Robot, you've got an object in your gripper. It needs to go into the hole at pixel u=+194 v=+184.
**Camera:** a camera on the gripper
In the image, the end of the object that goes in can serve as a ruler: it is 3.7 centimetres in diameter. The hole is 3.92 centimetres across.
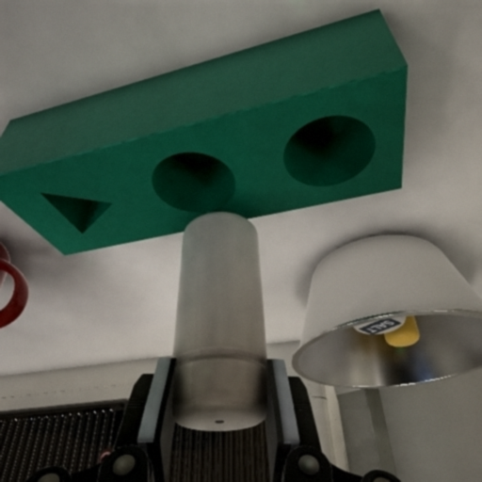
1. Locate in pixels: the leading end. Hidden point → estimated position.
(221, 234)
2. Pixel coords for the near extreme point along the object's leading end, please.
(223, 209)
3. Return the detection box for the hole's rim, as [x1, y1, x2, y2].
[151, 152, 235, 212]
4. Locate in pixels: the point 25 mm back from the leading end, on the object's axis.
(220, 277)
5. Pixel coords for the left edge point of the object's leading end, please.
(184, 233)
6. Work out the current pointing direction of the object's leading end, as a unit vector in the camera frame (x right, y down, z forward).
[-0.02, -0.78, 0.63]
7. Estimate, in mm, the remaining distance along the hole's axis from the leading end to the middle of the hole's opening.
12.9 mm
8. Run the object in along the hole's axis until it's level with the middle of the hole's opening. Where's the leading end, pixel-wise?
(221, 214)
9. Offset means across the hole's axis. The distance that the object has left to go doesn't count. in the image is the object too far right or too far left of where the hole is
too far right
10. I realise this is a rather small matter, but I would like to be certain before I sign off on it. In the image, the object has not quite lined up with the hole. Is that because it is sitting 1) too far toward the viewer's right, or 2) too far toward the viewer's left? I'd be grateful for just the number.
1
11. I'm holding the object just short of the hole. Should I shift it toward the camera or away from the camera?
I should shift it toward the camera.
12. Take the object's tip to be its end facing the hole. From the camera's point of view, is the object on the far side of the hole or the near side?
The far side
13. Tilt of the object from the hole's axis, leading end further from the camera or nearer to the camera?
further
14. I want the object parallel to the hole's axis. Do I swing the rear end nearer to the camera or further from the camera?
further
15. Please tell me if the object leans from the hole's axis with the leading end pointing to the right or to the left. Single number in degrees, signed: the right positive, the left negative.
-1
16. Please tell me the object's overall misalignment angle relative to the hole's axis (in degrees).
2
